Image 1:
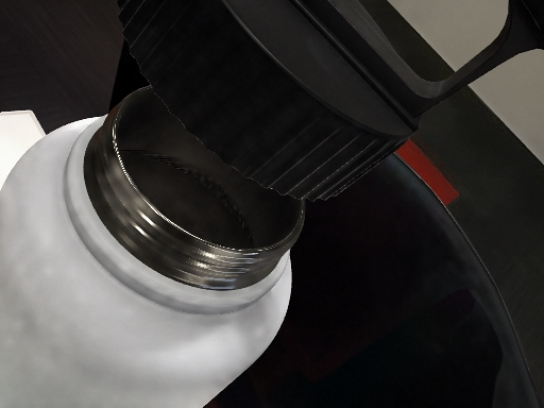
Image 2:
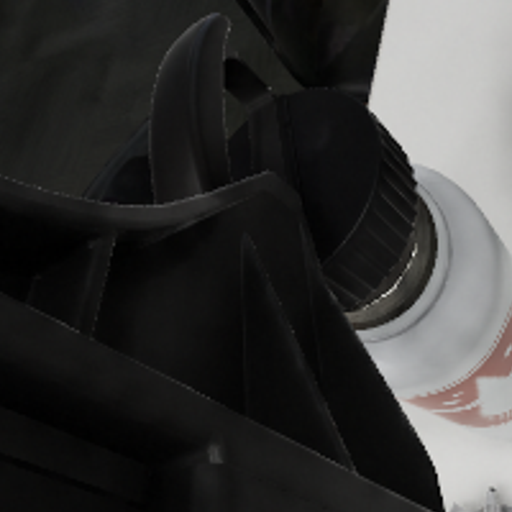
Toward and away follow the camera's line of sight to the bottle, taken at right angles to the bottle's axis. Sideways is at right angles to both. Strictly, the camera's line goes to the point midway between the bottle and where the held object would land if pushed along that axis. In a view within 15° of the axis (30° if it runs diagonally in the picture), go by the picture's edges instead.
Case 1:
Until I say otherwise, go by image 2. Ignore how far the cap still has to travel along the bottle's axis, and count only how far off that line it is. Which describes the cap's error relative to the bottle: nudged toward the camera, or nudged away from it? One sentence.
It's nudged toward the camera.
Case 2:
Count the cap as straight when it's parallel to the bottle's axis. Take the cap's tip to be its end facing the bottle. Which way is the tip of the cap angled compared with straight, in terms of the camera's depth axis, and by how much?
Toward the camera, 9°
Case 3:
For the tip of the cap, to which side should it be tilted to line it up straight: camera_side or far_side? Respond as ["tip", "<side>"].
["tip", "far_side"]
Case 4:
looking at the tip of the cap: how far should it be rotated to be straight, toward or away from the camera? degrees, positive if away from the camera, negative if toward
+9°
